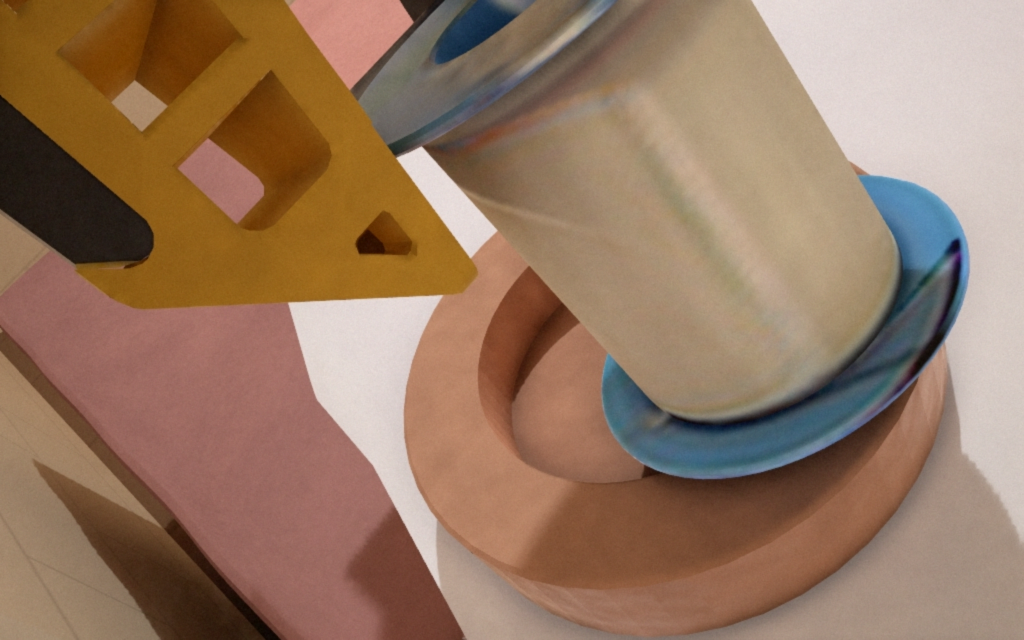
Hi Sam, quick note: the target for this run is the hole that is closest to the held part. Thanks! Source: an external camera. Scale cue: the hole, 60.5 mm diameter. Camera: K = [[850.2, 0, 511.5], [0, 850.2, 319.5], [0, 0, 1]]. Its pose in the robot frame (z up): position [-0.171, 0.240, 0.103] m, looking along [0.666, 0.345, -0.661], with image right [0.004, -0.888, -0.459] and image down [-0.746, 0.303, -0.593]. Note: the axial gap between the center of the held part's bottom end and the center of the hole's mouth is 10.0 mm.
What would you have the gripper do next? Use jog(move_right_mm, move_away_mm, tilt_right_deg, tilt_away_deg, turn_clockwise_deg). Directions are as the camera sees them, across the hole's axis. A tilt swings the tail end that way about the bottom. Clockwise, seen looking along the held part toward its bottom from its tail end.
jog(-18.4, 20.7, 9, -13, 0)

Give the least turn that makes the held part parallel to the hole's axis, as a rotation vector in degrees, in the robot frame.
[11, -10, 0]

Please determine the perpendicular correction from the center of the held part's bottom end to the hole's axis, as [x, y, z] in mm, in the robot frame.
[15.9, 22.6, 0.0]

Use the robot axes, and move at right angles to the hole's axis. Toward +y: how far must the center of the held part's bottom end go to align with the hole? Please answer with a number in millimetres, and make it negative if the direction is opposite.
22.6

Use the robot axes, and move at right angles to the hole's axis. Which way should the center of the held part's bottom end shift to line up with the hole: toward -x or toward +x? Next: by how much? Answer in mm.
15.9 mm +x

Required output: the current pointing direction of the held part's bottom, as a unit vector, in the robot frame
[-0.18, -0.20, -0.96]
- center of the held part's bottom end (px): [765, 317]
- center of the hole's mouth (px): [631, 323]
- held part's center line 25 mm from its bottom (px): [671, 192]
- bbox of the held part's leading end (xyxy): [605, 180, 971, 480]
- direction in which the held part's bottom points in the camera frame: [0.62, 0.64, 0.45]
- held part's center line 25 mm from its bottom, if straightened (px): [711, 196]
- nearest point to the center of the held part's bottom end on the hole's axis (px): [609, 287]
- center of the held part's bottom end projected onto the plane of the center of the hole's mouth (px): [782, 357]
